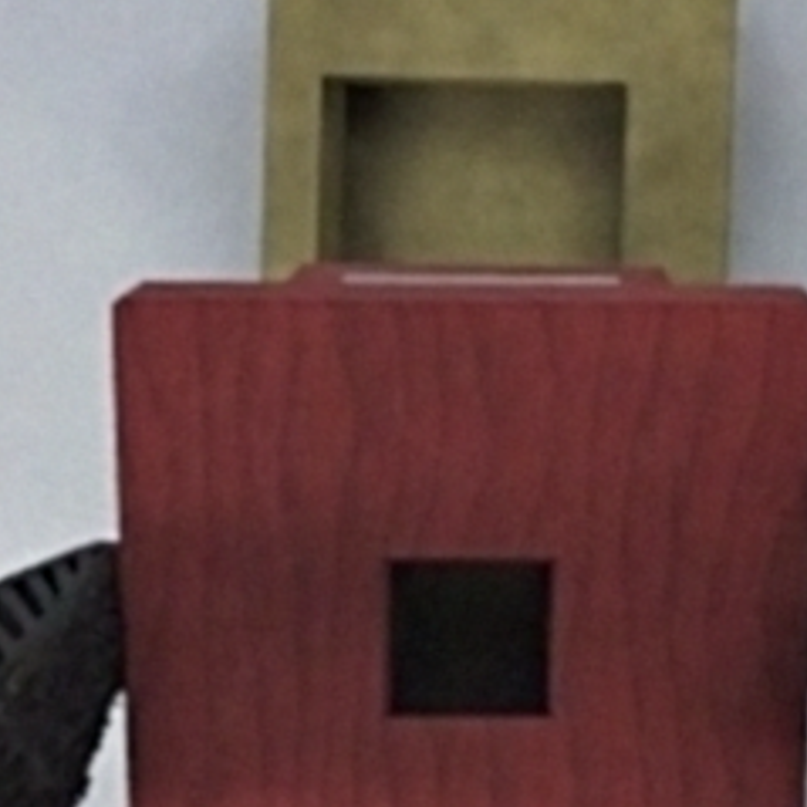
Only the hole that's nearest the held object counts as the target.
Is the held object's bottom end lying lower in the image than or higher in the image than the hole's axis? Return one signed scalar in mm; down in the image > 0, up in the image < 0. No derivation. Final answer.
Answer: 30.2
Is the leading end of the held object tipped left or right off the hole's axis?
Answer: Left
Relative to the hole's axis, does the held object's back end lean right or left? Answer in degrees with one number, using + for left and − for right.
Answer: -7.5
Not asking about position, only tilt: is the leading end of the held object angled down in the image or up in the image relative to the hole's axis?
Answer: Up
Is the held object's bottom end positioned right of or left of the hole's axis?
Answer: Right
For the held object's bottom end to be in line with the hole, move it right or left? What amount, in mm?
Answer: 8.6 mm left
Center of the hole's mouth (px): (467, 233)
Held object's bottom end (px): (481, 441)
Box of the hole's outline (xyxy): [312, 74, 627, 394]
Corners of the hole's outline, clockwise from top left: (321, 74), (627, 81), (617, 394), (312, 379)
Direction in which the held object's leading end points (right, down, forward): [-0.02, -0.14, 0.99]
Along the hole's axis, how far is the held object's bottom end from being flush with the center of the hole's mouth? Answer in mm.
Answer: Unclear when looking along the axis: roughly 22 to 48 mm. A side view would help.
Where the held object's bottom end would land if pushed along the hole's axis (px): (514, 400)
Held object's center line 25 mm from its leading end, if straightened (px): (453, 475)
